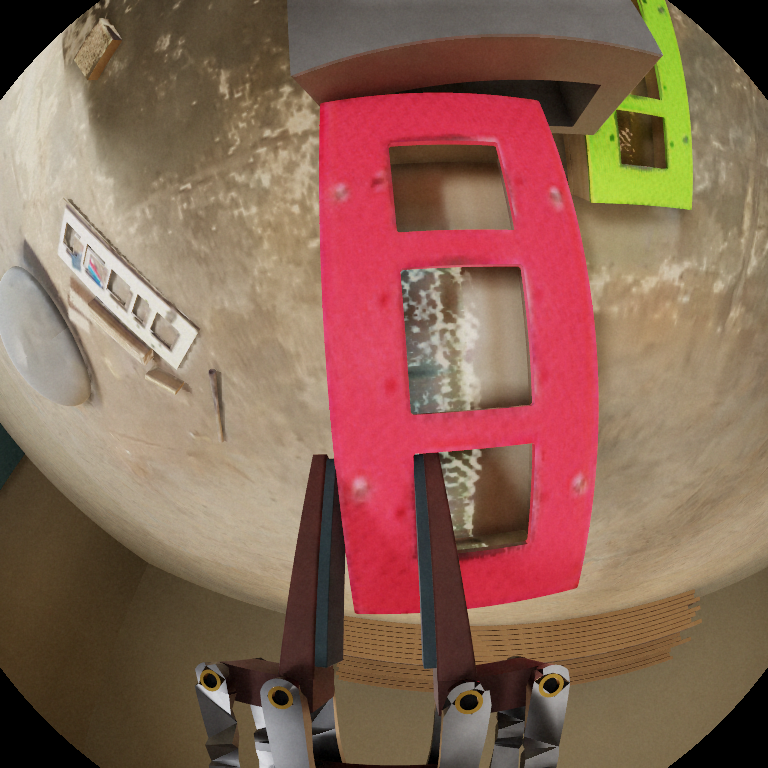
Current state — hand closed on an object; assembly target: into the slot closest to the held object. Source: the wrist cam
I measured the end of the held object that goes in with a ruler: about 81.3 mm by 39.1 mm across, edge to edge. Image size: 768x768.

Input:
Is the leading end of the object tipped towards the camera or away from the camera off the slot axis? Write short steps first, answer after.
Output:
If it were straight, the object would be seen about 61° from end-on
It's seen about 49° from end-on
Its rear end leans 61 - 49 = 12° towards the camera, so its leading end points away from the camera
=> Away
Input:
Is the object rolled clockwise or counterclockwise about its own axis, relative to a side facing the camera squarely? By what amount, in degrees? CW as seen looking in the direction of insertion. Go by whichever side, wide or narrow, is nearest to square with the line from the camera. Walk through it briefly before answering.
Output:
Across its leading end, its midline runs from (330, 133) to (524, 129)
Square to the camera, that would run from (335, 143) to (528, 119)
So it's rolled about 10° clockwise
=> 10 degrees clockwise
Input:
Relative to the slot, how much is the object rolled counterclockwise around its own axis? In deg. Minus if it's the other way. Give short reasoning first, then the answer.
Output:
Across its leading end, its midline runs from (330, 133) to (524, 129)
Matched to the slot, that would run from (335, 144) to (528, 118)
So it's rolled about 11° clockwise
=> -11
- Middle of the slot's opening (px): (493, 106)
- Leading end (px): (430, 124)
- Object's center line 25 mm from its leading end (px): (438, 171)
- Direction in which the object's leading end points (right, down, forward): [-0.07, -1.00, -0.05]
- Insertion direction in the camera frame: [-0.14, -0.96, -0.25]
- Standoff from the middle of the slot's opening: 6.6 mm
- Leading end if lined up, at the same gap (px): (497, 118)
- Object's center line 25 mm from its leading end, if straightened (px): (440, 177)
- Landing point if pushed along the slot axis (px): (427, 112)
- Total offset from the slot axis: 27.7 mm
